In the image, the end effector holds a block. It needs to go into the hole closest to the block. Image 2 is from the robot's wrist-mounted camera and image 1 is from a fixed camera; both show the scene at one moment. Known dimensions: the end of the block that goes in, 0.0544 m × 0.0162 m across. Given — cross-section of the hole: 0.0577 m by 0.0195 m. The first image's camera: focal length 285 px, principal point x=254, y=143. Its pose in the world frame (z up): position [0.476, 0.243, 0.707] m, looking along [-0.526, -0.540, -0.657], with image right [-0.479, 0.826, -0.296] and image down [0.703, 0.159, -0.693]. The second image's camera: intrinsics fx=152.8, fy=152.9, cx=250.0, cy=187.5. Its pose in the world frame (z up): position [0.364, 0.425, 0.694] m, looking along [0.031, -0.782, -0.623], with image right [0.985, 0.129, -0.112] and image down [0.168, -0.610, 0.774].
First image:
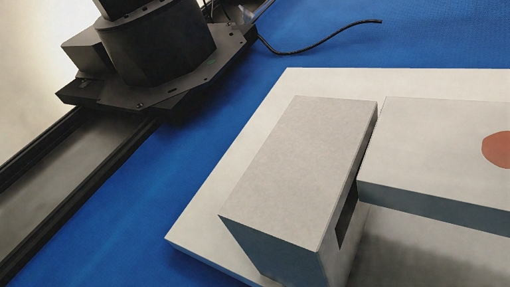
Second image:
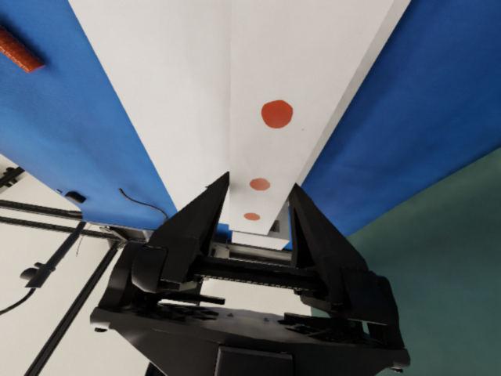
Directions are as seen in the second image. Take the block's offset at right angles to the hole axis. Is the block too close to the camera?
Yes.
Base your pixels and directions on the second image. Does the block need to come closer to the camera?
No.
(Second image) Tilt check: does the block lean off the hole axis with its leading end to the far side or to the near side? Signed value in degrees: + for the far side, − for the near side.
1
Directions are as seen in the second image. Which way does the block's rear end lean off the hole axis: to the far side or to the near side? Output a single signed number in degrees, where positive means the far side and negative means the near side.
-1
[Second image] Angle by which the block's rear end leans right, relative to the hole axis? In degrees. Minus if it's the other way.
-1
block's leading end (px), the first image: x=373, y=145
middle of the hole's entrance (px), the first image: x=357, y=186
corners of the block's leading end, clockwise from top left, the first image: x=385, y=95, x=385, y=119, x=358, y=201, x=355, y=179
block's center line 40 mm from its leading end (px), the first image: x=477, y=159
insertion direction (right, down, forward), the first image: [-0.83, -0.16, 0.54]
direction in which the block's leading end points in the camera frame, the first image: [-0.83, -0.14, 0.54]
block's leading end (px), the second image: x=248, y=227
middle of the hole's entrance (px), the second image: x=260, y=223
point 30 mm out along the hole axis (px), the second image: x=265, y=213
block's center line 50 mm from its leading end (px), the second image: x=252, y=210
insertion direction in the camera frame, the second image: [-0.13, 0.61, 0.78]
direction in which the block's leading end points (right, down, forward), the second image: [-0.12, 0.61, 0.79]
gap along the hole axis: 2.8 mm
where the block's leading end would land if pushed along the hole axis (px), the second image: x=248, y=228
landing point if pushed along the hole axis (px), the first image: x=366, y=144
